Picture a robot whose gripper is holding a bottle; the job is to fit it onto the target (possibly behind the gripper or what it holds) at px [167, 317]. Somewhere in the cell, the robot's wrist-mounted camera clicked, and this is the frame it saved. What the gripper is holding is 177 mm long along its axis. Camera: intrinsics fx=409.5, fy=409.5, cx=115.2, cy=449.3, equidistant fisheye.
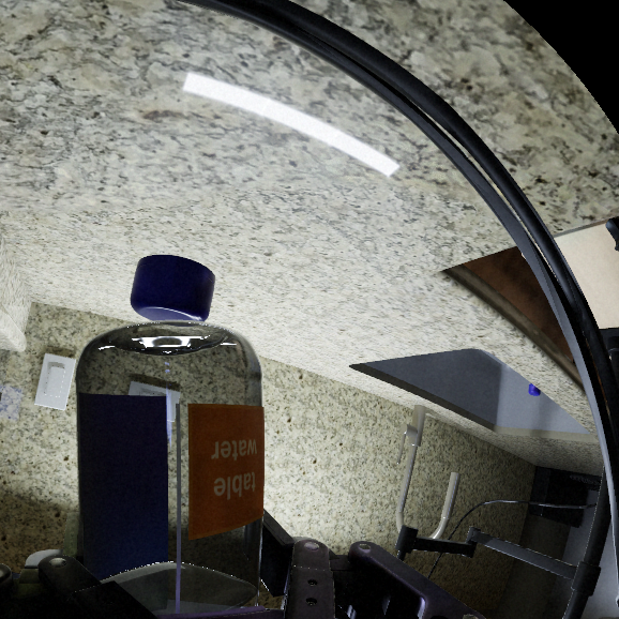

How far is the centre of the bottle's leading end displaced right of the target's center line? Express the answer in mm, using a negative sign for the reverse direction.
1.7

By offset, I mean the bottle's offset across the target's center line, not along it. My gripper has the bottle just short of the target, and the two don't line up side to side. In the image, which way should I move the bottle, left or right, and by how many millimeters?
Left, 1.7 mm

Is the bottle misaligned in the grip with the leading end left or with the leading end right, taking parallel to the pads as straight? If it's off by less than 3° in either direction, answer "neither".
neither

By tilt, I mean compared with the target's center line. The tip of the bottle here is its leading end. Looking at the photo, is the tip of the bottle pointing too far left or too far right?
It's pointing too far left.
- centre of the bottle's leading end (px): (167, 336)
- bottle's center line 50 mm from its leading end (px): (170, 470)
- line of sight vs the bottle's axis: 77.8°
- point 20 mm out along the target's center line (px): (156, 368)
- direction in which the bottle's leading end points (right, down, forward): [-0.02, -1.00, -0.06]
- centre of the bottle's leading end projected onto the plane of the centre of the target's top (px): (171, 318)
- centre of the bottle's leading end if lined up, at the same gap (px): (163, 335)
